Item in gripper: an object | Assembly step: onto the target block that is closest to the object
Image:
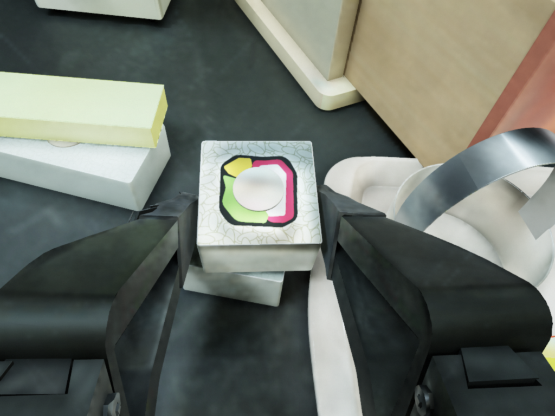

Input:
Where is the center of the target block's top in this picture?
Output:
(240, 227)
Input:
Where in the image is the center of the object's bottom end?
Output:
(257, 222)
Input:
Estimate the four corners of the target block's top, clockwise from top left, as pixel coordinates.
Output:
(202, 179), (298, 196), (283, 282), (173, 262)
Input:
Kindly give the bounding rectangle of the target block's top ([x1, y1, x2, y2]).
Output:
[173, 179, 298, 282]
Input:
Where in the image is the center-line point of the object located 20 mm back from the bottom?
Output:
(258, 194)
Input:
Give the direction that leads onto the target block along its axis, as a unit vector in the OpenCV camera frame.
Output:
[-0.06, 0.57, 0.82]
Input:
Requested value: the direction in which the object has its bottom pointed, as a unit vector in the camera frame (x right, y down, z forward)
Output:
[-0.06, 0.48, 0.88]
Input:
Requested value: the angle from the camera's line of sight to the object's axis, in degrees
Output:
26.6°
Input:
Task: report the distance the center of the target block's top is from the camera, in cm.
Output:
15.5 cm
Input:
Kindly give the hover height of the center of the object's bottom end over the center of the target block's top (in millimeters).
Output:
4 mm
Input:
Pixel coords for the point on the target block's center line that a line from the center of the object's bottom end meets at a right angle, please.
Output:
(239, 221)
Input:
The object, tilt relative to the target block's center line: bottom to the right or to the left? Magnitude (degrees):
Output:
right, 0.3°
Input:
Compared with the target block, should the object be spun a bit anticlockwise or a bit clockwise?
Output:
clockwise
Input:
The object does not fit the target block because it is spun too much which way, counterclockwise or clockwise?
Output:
counterclockwise
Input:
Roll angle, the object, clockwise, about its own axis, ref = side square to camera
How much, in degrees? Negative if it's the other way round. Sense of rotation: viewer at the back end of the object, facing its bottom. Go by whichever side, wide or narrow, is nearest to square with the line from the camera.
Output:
-3.5
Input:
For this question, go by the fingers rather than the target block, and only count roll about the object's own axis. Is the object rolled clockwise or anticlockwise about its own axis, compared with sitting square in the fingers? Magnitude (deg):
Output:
anticlockwise, 0.7°
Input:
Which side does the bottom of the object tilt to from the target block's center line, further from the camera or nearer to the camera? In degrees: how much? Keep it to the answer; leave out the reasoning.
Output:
further, 6.0°
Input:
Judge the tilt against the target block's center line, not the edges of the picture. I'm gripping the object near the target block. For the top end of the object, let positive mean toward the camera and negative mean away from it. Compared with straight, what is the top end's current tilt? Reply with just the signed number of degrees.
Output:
6.0
